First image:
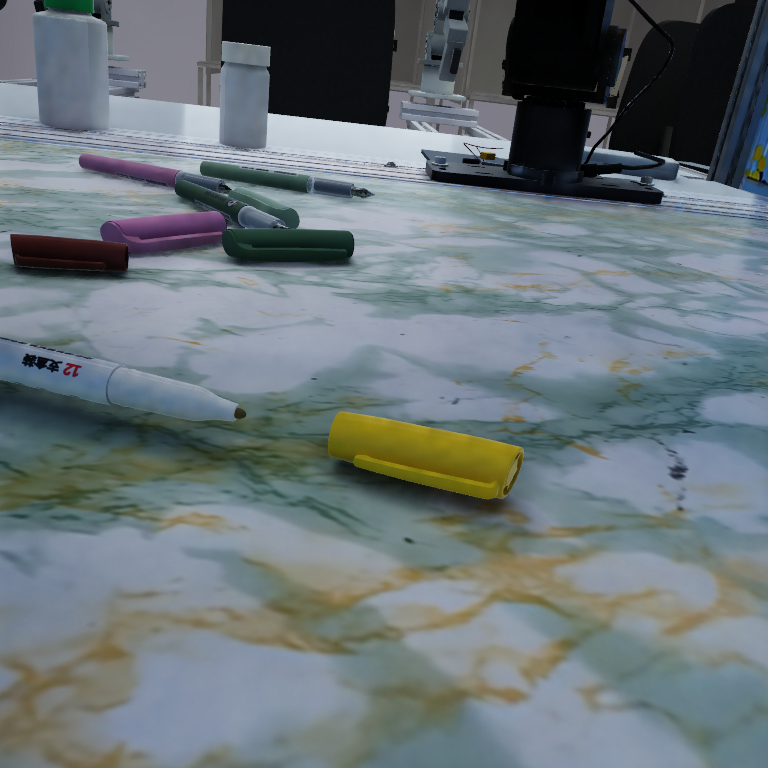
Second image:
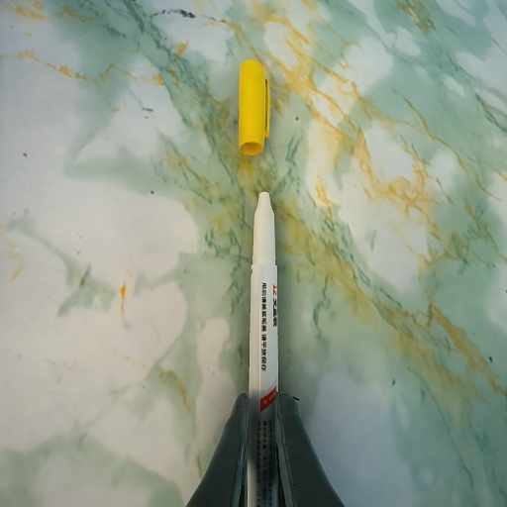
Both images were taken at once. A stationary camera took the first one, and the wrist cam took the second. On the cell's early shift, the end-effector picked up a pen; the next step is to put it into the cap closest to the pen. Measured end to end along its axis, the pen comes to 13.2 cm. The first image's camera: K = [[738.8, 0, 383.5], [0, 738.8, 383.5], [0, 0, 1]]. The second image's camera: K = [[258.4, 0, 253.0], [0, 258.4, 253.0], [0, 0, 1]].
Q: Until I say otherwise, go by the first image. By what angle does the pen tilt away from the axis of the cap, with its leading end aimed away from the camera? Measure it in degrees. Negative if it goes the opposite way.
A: 0
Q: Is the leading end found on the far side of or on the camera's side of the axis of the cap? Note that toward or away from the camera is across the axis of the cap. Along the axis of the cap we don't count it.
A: Camera's side
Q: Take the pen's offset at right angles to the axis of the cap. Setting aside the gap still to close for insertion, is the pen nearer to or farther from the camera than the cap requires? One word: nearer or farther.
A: nearer
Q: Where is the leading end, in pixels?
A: [246, 415]
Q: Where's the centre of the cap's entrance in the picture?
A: [335, 433]
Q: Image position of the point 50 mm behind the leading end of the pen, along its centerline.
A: [54, 370]
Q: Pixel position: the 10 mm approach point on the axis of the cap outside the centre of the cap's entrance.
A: [294, 424]
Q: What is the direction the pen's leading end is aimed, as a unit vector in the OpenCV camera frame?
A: [0.96, 0.20, -0.21]
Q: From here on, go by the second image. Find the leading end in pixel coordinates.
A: [264, 188]
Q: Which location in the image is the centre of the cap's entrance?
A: [251, 148]
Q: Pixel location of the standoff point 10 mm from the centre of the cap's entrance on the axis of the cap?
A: [251, 169]
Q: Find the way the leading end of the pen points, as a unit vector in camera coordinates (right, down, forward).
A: [0.01, -0.98, 0.21]
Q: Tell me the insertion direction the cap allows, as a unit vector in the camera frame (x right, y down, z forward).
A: [0.01, -0.98, 0.21]
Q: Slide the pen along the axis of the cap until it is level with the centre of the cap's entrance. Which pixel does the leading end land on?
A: [264, 146]
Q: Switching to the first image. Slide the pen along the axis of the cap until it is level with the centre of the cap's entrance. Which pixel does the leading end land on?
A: [328, 433]
